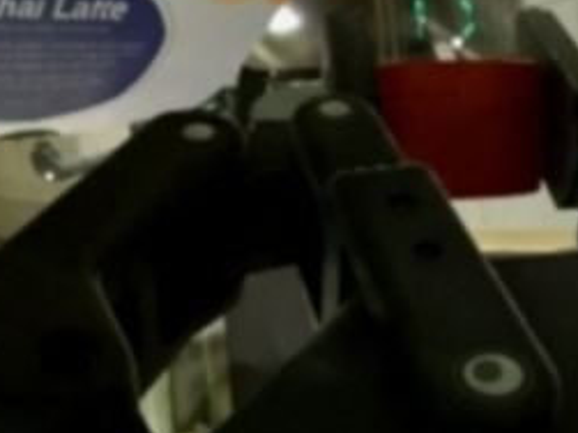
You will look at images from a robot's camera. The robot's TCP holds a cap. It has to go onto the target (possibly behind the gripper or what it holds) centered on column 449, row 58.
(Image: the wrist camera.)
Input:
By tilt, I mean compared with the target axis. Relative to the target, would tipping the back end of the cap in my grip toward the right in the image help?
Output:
Yes
